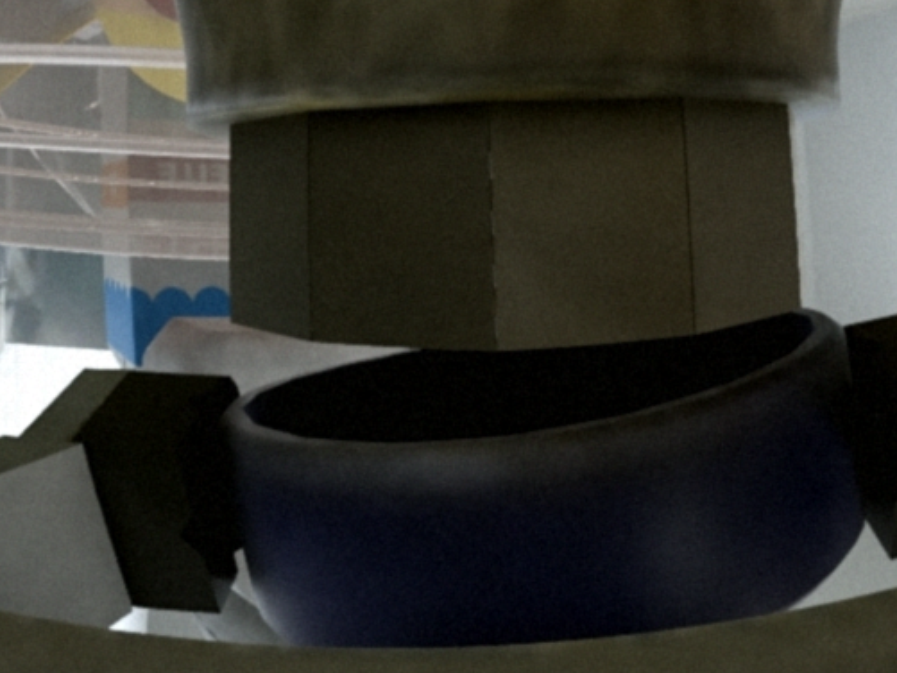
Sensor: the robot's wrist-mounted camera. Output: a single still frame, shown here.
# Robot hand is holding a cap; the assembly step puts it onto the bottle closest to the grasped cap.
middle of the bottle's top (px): [521, 312]
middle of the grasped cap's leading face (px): [529, 367]
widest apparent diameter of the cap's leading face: 632 px
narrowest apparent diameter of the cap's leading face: 110 px
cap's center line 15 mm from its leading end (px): [554, 515]
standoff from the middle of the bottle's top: 6 mm
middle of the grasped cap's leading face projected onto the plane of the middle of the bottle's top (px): [527, 308]
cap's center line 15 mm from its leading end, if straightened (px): [535, 517]

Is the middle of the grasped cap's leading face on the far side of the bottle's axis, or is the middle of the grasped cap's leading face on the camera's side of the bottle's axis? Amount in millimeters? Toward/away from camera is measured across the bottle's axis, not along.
3 mm to the far side

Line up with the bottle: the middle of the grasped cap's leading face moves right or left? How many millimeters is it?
1 mm left

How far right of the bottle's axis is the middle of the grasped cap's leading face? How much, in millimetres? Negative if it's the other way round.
1

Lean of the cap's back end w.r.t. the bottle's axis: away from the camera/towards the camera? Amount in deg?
1° away

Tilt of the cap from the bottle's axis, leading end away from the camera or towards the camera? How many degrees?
1° towards

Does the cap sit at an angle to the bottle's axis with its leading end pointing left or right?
left

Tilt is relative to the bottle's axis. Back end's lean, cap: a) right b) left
a
